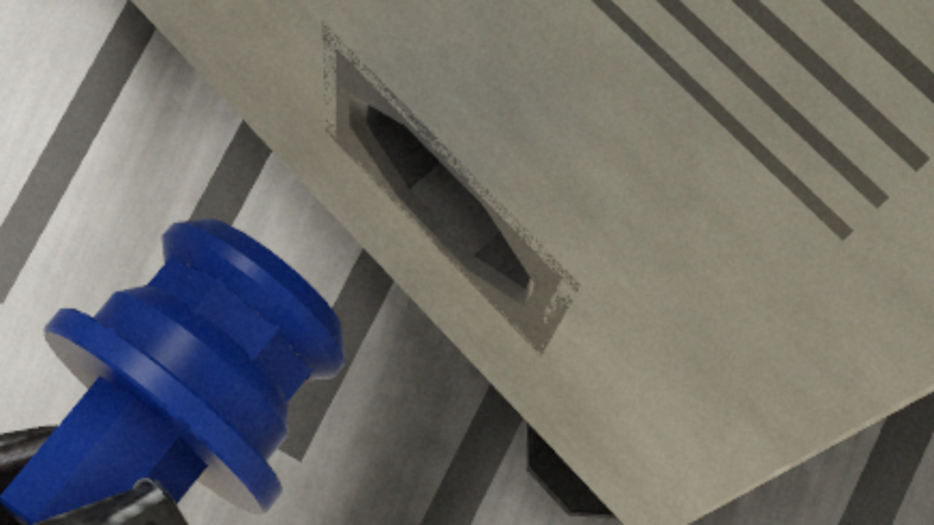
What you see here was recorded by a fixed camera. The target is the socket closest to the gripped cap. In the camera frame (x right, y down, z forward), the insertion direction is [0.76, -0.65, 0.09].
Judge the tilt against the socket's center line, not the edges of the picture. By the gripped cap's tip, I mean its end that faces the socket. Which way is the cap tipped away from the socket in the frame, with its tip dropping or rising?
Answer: rising
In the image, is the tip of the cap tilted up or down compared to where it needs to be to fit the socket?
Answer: up
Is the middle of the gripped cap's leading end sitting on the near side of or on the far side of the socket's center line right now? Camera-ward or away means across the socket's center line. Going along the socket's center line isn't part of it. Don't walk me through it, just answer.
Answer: Far side
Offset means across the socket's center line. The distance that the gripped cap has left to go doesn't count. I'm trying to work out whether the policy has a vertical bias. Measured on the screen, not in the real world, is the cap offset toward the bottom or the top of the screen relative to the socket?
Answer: Top
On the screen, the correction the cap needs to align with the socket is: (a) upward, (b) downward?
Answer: (b) downward
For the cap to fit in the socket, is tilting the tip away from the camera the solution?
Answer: No
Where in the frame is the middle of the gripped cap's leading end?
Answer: (271, 277)
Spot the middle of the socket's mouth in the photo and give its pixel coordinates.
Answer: (439, 199)
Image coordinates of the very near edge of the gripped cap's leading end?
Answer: (287, 258)
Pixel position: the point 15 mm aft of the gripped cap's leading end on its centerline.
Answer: (155, 418)
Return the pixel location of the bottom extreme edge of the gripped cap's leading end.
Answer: (352, 344)
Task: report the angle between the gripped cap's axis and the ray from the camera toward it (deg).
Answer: 77
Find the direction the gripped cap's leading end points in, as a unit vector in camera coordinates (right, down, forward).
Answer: [0.64, -0.74, 0.22]
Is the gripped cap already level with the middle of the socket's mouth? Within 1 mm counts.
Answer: No
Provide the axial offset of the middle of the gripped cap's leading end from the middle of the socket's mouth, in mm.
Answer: 13.8
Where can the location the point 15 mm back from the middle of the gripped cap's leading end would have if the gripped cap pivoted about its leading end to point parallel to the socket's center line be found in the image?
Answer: (131, 397)
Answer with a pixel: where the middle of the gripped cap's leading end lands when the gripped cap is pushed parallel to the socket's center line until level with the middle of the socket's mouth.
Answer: (397, 167)
